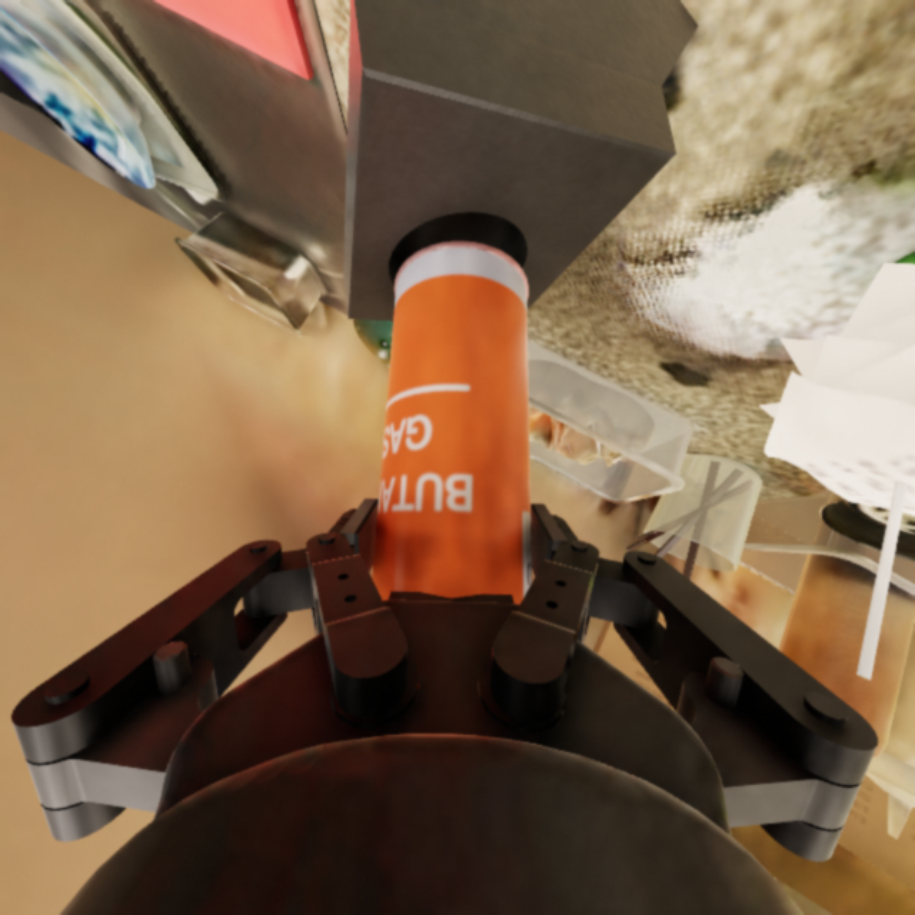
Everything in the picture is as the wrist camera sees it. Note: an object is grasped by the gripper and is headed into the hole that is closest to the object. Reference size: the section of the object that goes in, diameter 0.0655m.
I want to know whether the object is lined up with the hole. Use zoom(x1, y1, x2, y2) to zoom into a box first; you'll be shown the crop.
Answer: zoom(150, 150, 700, 700)
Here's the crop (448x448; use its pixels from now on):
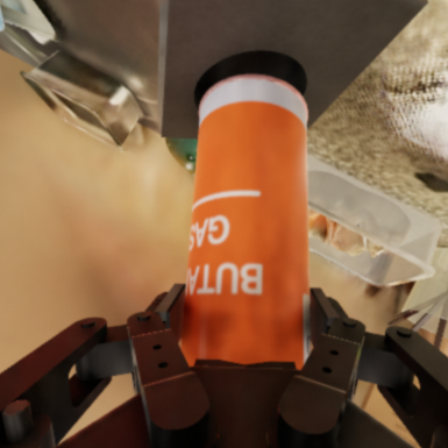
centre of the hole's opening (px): [250, 95]
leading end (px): [253, 117]
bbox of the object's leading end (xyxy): [199, 72, 307, 148]
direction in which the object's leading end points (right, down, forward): [0.03, -0.97, 0.24]
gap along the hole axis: 0.0107 m
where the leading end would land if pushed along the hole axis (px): [250, 101]
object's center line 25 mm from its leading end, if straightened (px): [258, 156]
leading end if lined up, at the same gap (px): [253, 112]
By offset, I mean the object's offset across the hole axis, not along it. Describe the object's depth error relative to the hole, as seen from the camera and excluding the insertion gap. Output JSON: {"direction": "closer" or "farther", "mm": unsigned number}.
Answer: {"direction": "farther", "mm": 5.1}
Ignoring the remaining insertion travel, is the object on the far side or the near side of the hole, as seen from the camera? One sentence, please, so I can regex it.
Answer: It is on the far side.
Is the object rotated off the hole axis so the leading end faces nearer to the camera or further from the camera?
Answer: further
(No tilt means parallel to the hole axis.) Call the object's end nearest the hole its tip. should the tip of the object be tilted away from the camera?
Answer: no
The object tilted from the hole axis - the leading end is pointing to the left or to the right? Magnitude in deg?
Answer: right, 8.6 degrees
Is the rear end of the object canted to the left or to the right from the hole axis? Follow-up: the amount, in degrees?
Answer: left, 8.6 degrees
